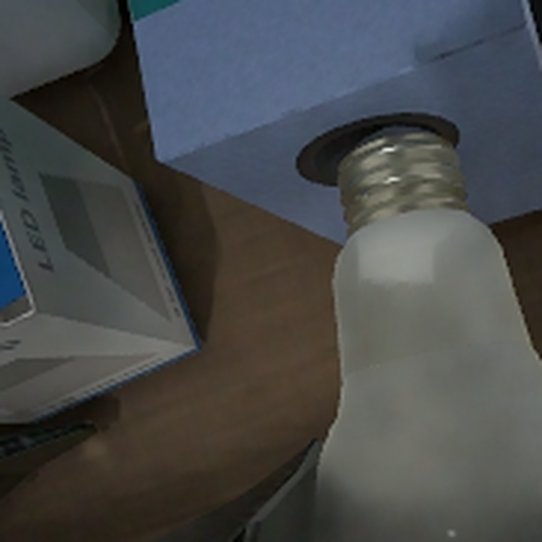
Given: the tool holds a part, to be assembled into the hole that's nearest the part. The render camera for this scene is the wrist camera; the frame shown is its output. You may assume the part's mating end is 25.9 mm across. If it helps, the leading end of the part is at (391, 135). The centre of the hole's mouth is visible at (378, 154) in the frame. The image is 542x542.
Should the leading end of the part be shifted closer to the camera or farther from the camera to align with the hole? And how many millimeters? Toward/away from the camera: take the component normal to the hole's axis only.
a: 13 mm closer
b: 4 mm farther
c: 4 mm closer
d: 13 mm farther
d

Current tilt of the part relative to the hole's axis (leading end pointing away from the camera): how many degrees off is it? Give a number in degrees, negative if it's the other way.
+1

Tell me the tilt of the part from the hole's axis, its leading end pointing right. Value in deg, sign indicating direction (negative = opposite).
+1

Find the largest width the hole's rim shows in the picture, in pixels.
134

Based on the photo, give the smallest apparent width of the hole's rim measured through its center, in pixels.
54

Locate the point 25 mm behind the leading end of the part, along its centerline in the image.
(413, 248)

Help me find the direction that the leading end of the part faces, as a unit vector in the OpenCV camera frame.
[-0.19, -0.97, 0.13]

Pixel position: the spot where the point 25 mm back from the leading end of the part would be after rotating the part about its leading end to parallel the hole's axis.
(415, 249)

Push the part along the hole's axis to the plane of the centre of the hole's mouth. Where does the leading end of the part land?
(389, 127)
